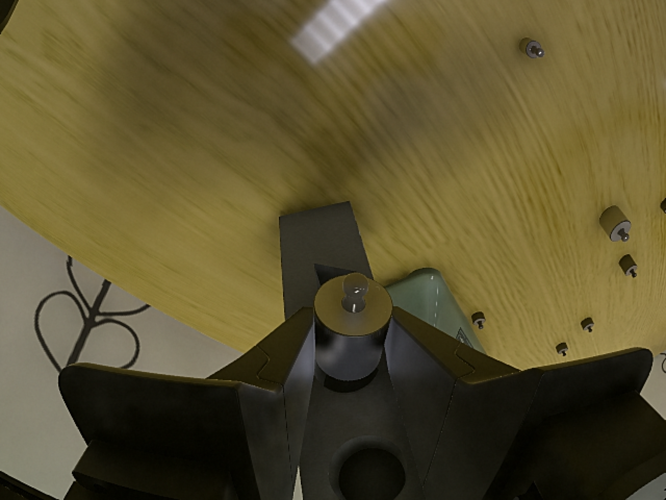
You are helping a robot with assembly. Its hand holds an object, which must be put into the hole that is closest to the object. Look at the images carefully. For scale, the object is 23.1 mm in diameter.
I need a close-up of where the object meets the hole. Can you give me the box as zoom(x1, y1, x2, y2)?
zoom(260, 260, 430, 430)
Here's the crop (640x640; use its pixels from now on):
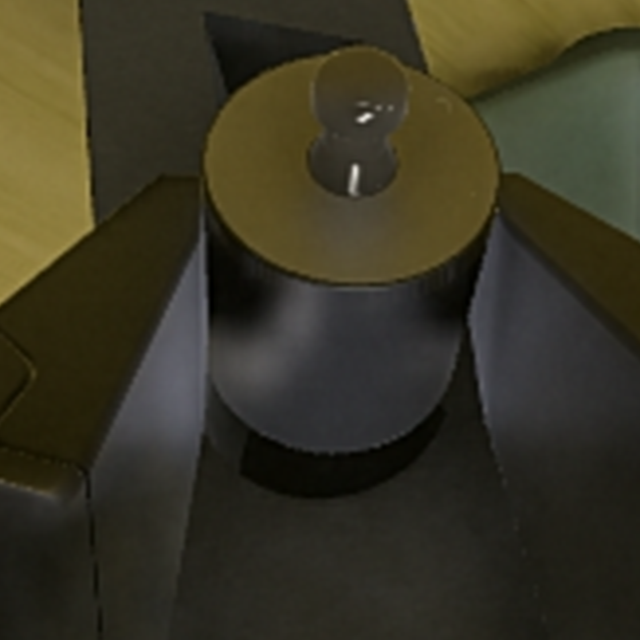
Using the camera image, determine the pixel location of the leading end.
(330, 343)
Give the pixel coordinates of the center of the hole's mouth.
(324, 380)
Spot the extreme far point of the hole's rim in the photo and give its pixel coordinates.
(294, 276)
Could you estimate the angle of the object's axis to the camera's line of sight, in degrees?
31
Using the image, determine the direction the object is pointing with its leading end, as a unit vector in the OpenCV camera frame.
[-0.03, 0.74, 0.67]
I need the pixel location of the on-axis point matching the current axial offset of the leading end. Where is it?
(313, 345)
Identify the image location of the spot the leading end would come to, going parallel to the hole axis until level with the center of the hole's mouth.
(340, 378)
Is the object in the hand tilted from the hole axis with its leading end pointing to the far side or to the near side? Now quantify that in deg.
1° to the near side
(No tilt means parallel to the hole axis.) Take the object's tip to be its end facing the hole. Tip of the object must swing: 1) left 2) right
2
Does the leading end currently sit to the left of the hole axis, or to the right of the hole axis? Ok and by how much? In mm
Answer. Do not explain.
1.5 mm right
